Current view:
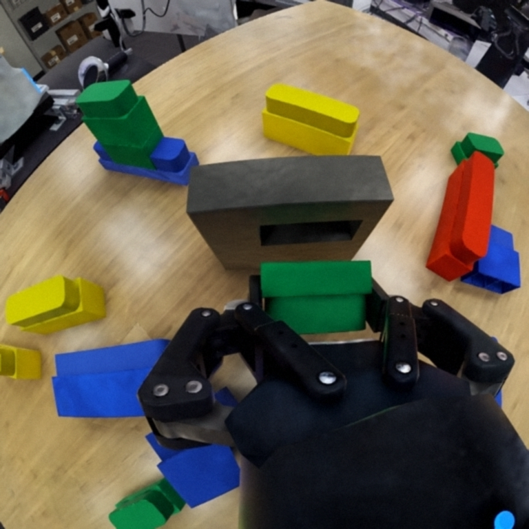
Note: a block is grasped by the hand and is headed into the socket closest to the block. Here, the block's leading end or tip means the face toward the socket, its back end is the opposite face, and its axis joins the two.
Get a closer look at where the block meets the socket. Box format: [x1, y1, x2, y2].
[190, 160, 420, 390]
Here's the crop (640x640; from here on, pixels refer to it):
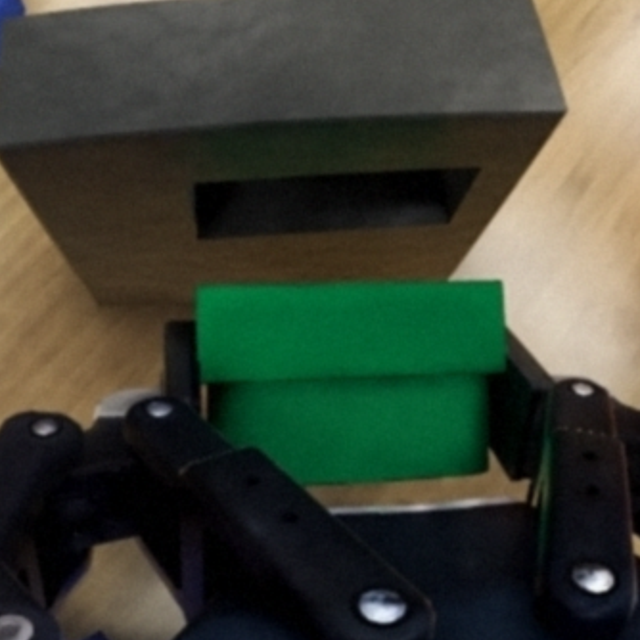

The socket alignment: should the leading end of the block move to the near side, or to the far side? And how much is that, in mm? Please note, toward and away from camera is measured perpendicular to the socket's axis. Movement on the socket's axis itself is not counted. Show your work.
Leading end at (342, 292), socket at (331, 205)
Gap along the axis ≈ 21.7 mm
Pushed straight in, it lands at (331, 201)
Its miss has a component of 3.5 px to the near side
Scale that way ≈ 1.78 px/mm
Offset = 3.5 / 1.78 = 2.0 mm
Answer: Far side, 2.0 mm

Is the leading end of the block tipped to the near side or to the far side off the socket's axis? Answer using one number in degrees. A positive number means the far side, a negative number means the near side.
-10

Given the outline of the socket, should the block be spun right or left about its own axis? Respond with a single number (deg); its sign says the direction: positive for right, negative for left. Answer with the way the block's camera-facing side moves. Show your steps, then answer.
Across its leading end, its midline runs from (196, 295) to (478, 290)
Matched to the socket, that would run from (197, 296) to (480, 289)
So it's rolled about 3° right
Answer: -3

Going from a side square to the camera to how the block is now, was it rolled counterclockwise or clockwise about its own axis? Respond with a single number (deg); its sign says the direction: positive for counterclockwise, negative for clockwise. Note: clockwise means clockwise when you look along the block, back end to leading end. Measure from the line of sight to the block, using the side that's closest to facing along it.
-10

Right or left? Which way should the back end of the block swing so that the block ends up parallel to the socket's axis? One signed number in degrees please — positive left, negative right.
-4

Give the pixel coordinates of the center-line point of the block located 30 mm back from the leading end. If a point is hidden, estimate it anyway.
(346, 432)

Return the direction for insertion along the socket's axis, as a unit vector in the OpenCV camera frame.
[-0.05, -0.95, 0.31]
